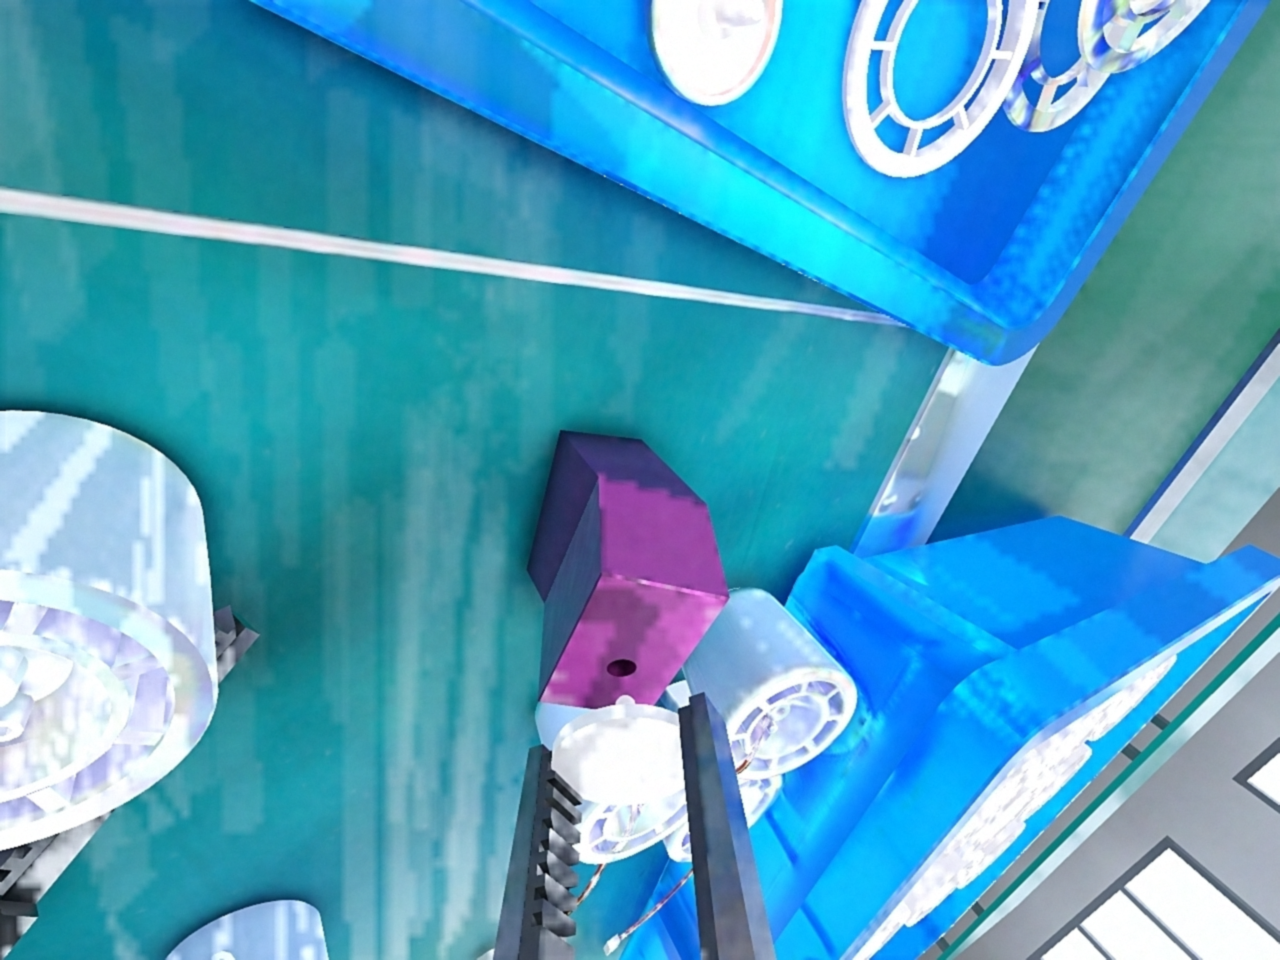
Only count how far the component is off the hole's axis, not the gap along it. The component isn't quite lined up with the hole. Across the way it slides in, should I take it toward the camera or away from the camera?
away
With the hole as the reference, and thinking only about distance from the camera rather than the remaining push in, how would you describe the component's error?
Closer to the camera than the target
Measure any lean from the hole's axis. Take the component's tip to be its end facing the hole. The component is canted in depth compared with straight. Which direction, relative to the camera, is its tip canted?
Away from the camera
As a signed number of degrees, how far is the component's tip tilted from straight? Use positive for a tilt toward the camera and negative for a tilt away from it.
-6°
